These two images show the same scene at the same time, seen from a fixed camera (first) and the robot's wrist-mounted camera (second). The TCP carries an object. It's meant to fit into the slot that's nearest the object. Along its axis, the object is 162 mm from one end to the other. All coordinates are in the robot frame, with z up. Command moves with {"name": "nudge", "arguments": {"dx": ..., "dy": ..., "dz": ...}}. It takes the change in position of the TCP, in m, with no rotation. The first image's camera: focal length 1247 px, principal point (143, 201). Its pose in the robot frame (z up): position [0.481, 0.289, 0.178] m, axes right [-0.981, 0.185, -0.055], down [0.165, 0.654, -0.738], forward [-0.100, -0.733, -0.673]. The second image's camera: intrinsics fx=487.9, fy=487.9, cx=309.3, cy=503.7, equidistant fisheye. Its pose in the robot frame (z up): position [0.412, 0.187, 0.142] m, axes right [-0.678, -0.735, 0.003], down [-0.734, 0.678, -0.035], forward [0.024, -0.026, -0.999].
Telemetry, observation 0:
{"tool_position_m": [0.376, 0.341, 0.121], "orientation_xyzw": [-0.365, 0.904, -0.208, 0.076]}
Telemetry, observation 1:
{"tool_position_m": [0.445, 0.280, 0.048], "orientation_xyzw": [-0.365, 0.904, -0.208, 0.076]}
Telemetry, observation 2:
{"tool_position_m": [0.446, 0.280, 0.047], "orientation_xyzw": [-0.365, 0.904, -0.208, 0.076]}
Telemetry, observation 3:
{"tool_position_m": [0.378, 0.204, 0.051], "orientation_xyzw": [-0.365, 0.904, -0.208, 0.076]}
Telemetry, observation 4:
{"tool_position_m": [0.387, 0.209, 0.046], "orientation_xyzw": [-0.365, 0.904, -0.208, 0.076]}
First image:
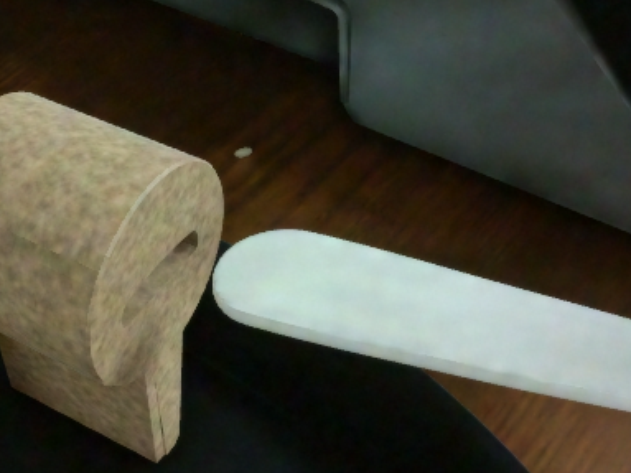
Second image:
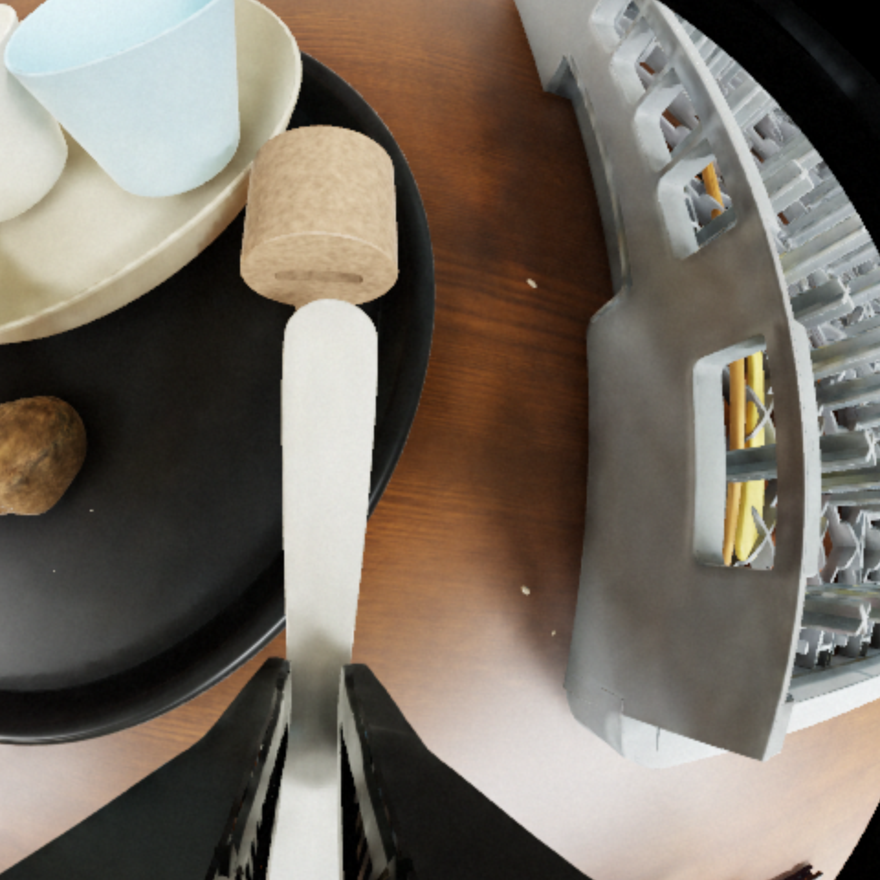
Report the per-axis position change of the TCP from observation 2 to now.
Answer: [-0.059, -0.071, -0.001]
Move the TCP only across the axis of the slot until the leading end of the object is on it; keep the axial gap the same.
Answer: {"name": "nudge", "arguments": {"dx": 0.002, "dy": 0.003, "dz": -0.006}}
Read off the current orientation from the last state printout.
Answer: [-0.365, 0.904, -0.208, 0.076]
